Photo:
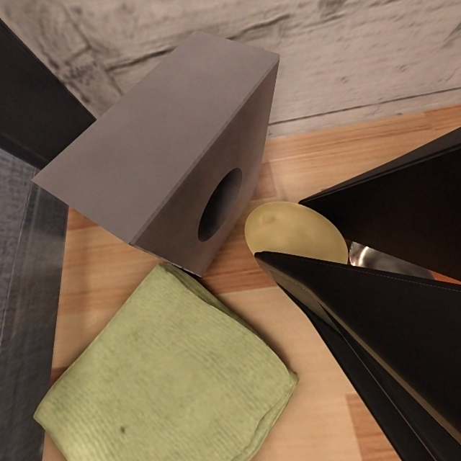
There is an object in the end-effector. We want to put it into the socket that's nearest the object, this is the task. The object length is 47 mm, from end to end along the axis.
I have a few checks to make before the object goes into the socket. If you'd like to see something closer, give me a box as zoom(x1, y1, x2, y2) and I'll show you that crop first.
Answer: zoom(130, 140, 330, 340)
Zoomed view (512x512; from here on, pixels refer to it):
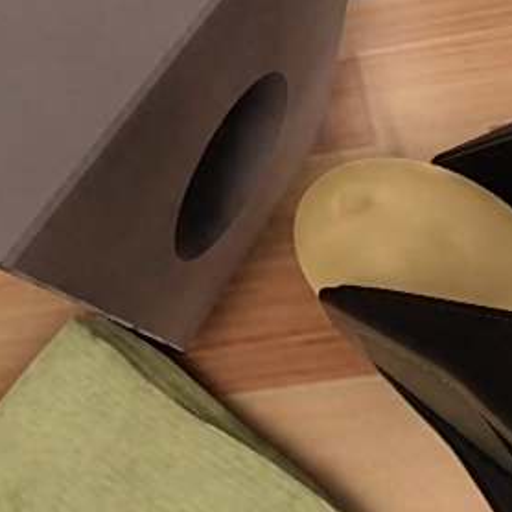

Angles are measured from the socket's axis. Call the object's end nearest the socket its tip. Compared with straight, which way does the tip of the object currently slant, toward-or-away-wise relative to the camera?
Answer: Toward the camera

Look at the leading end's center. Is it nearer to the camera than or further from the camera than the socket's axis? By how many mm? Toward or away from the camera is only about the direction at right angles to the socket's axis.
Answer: 6 mm further
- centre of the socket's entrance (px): (236, 170)
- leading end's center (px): (301, 199)
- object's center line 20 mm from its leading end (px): (401, 251)
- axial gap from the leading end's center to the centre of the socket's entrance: 12 mm
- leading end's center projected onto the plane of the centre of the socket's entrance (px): (246, 171)
